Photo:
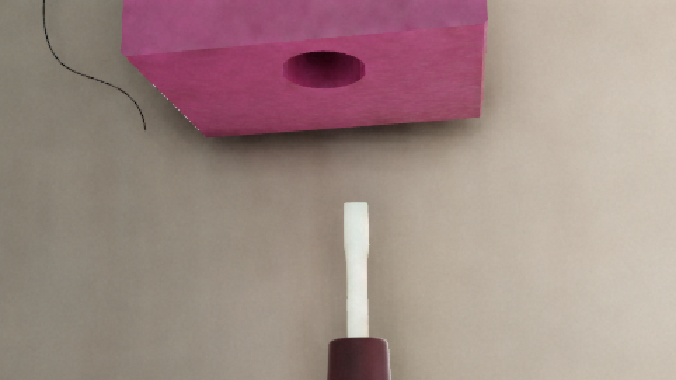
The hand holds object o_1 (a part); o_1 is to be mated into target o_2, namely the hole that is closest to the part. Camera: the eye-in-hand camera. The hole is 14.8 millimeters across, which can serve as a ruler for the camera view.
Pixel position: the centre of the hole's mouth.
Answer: [323, 70]
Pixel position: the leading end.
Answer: [355, 203]
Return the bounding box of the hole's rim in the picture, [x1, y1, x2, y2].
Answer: [280, 51, 366, 88]
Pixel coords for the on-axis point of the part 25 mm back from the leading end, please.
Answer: [358, 359]
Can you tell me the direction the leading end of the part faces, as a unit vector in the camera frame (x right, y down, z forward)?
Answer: [-0.02, -0.97, 0.23]
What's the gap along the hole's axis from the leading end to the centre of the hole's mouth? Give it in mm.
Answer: 25.0 mm
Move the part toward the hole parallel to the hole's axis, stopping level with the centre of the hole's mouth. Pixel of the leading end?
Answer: [352, 58]
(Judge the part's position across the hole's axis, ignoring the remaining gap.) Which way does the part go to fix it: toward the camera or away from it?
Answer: Away from the camera, 4.4 mm.
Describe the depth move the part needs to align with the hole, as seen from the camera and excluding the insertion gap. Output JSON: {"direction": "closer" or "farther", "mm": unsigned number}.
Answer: {"direction": "farther", "mm": 4.4}
